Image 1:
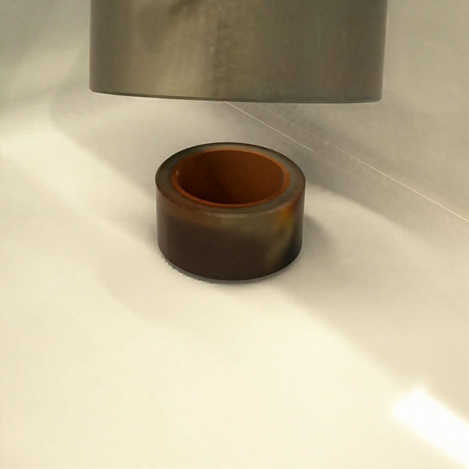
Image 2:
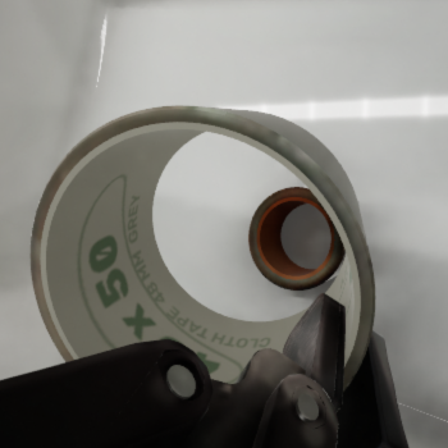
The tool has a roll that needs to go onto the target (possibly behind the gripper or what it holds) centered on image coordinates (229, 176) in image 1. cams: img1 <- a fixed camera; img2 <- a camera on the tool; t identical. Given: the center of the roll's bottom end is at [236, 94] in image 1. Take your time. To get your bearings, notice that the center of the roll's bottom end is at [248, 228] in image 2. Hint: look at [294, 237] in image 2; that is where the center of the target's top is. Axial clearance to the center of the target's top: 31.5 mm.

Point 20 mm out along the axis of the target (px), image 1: [230, 119]
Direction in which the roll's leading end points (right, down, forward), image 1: [-0.04, 0.98, 0.18]
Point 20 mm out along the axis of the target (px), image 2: [275, 239]
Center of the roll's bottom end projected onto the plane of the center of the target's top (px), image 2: [282, 227]
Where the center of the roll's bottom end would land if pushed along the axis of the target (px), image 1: [234, 187]
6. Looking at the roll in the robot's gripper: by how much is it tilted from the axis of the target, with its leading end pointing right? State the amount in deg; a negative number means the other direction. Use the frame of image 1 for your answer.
-1
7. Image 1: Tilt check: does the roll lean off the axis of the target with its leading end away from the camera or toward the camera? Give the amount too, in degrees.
23 degrees toward
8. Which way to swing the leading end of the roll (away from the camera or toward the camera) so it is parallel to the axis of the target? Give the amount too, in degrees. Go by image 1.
23 degrees away
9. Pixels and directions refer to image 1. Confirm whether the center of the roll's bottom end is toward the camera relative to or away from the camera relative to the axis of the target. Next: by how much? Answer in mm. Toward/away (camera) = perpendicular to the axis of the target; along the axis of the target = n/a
7.3 mm toward
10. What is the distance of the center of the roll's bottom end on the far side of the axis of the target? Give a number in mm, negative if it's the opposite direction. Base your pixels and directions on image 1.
-7.3
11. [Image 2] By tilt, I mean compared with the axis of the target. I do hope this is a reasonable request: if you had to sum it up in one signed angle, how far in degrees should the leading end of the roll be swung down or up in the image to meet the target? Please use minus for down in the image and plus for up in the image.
-19°
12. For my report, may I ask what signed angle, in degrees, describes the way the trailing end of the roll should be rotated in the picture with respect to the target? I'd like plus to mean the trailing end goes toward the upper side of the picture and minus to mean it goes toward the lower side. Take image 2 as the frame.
+19°
